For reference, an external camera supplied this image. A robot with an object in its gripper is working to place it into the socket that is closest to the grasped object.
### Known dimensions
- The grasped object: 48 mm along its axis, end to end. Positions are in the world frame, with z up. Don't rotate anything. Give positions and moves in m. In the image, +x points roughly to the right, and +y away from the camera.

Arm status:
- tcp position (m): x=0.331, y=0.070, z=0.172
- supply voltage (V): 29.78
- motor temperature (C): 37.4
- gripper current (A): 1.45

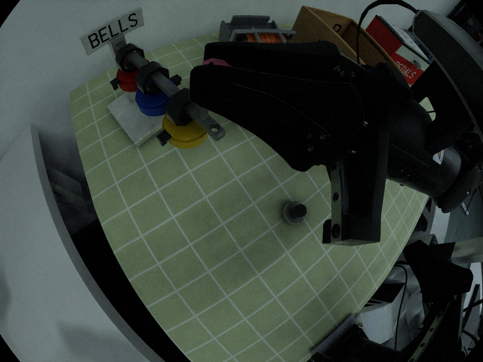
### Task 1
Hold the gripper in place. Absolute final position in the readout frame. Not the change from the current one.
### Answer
x=0.331, y=0.070, z=0.172
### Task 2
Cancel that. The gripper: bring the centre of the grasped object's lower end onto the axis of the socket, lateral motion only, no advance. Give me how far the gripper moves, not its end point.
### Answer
x=0.009, y=-0.001, z=0.000
